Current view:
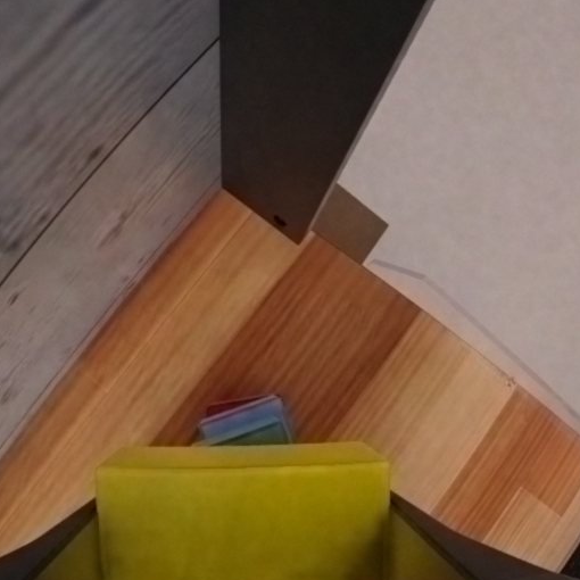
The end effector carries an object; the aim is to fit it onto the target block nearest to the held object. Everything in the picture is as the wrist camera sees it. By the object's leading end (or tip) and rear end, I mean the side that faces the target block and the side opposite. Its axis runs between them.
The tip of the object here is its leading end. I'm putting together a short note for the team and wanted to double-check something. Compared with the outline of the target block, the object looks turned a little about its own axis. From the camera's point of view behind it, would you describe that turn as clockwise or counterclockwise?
Clockwise
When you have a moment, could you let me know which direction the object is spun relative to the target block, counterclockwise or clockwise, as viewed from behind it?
Clockwise
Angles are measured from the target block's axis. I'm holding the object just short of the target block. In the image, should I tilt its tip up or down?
Down
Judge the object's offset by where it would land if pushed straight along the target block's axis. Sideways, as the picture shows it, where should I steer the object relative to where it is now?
Further right
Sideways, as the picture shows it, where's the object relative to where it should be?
Too far left
